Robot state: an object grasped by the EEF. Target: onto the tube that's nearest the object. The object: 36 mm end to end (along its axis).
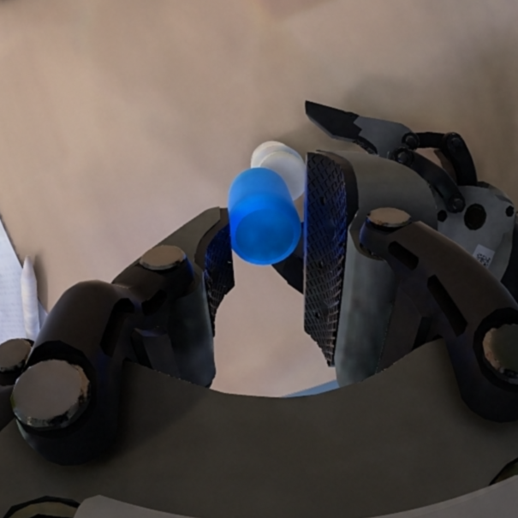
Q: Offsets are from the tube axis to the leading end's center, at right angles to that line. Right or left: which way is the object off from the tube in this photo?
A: It's off to the left.

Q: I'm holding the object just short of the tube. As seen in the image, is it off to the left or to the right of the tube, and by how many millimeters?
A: To the left, 10.6 mm

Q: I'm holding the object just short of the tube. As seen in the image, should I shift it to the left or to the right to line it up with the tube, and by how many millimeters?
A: To the right, 10.6 mm

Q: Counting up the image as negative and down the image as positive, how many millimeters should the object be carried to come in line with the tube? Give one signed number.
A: -6.3 mm

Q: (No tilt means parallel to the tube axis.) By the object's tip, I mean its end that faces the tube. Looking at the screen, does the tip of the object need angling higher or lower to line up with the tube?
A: Lower
